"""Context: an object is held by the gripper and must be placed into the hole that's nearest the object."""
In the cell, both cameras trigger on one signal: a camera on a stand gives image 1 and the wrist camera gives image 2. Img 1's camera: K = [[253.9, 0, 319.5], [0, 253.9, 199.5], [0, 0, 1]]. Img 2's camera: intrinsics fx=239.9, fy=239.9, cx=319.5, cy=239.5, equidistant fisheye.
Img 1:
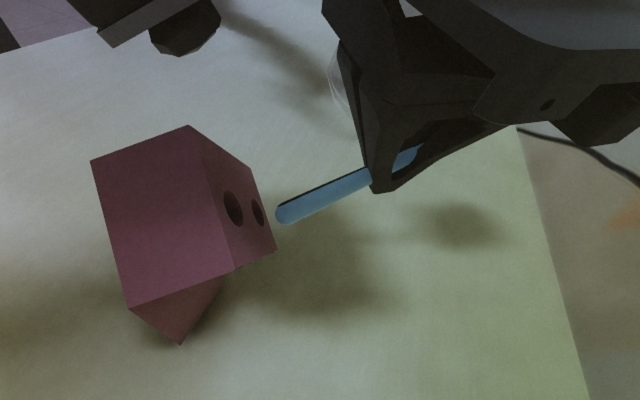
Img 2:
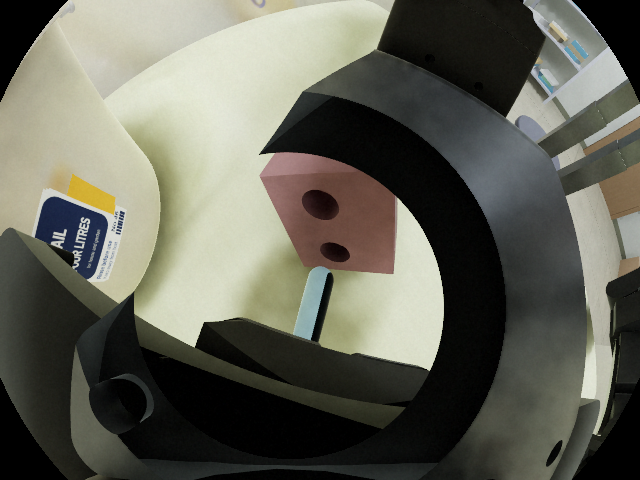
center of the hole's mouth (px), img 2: (334, 252)
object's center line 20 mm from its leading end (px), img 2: (314, 301)
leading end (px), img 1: (276, 218)

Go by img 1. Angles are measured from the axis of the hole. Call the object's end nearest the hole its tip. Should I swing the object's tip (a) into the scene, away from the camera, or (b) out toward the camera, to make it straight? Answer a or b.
b

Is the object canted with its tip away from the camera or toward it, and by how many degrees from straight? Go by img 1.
Tip away from the camera, 8°
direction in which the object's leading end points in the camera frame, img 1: [-0.90, 0.41, 0.14]
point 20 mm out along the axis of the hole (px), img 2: (325, 286)
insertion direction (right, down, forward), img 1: [-0.94, 0.34, 0.01]
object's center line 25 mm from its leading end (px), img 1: (316, 200)

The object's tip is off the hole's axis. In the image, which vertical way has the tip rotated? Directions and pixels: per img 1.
Down
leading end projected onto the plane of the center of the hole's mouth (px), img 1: (264, 222)
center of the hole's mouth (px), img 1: (257, 212)
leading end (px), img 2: (323, 269)
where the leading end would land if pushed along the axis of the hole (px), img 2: (326, 258)

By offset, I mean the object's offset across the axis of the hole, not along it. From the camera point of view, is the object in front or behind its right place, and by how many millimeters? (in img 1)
Behind, 5 mm

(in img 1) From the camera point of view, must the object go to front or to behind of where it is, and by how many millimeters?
To front, 5 mm
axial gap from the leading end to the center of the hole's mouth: 8 mm
